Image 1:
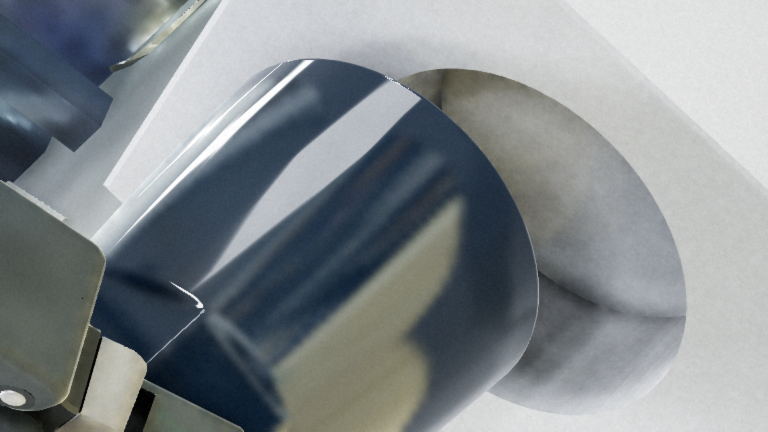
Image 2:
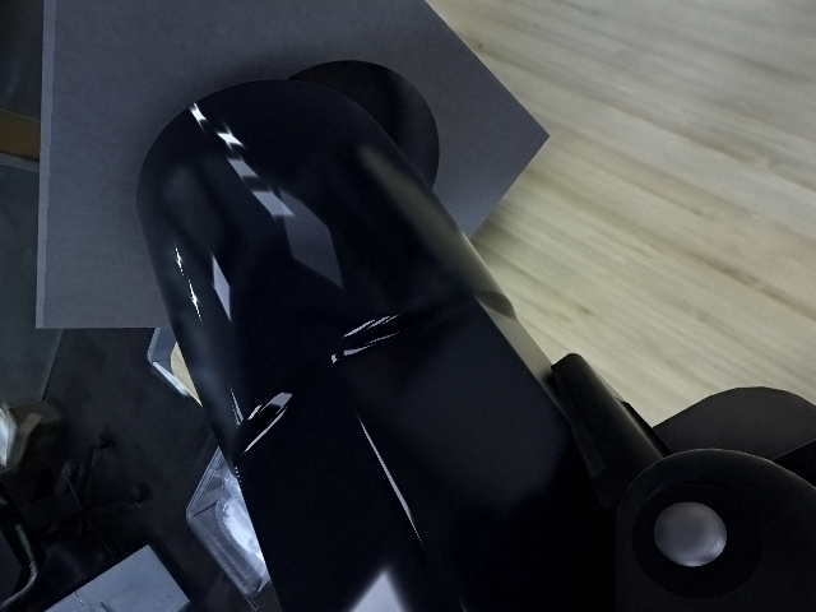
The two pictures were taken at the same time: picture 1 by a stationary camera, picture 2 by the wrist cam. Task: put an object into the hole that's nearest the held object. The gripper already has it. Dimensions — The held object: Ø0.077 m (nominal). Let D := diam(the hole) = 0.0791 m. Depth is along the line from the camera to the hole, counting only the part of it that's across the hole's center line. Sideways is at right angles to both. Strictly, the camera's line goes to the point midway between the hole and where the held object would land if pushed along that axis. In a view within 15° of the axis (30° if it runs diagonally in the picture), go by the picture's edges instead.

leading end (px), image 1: (373, 229)
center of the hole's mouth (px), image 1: (508, 246)
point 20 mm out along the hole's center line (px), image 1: (454, 299)
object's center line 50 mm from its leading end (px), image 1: (223, 364)
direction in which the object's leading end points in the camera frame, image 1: [0.55, -0.50, 0.67]
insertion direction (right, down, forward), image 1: [0.55, -0.50, 0.67]
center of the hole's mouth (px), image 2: (347, 189)
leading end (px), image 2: (292, 218)
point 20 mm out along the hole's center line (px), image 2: (372, 221)
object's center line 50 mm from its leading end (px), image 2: (358, 337)
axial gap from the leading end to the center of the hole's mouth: 11.8 mm
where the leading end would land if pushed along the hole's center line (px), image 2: (280, 198)
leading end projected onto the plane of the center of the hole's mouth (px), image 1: (406, 199)
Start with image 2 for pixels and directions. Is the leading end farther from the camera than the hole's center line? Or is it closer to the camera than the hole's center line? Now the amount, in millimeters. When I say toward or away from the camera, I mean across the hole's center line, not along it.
closer, 11.5 mm
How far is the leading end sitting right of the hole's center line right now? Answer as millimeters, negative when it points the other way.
-21.1
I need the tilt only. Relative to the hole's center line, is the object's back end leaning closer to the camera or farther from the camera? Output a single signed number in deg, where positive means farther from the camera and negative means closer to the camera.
-0.5
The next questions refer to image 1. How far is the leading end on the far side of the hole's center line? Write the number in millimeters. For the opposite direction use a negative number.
12.3
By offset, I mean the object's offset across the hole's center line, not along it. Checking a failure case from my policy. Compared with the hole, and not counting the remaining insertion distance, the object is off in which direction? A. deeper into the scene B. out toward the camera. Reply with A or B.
A
